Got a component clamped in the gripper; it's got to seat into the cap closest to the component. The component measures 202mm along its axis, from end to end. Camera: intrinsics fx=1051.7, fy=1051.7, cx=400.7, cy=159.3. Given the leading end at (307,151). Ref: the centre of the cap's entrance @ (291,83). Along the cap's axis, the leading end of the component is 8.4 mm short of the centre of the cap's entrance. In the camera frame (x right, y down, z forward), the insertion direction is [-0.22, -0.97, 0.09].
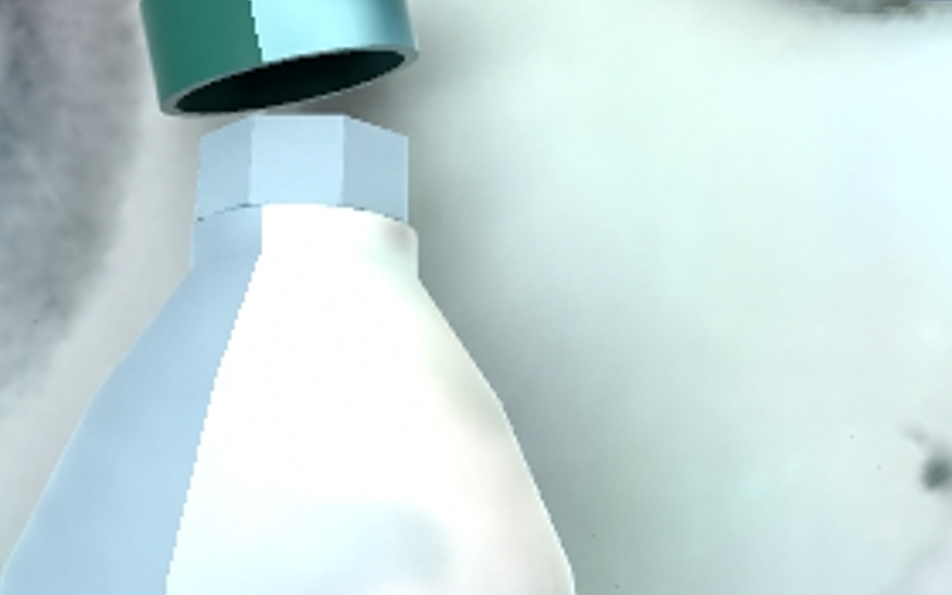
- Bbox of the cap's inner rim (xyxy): [175, 49, 404, 113]
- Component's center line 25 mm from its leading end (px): (301,338)
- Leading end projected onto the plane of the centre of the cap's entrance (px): (294,90)
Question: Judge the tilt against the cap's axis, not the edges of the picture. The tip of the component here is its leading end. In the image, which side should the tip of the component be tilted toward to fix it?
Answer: Left
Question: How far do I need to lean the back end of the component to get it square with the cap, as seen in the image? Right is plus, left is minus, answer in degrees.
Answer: 13.6°
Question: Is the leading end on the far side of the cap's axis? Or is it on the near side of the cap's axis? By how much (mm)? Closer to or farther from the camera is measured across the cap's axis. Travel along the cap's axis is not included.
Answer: Unclear from this view: probably between 2.0 mm to the near side and 9.0 mm to the far side. I'd look again from closer, or from another side.
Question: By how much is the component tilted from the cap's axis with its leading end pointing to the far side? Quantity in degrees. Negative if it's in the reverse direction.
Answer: 13.2
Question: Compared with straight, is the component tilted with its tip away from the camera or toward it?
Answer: It's tilted with its tip away from the camera.
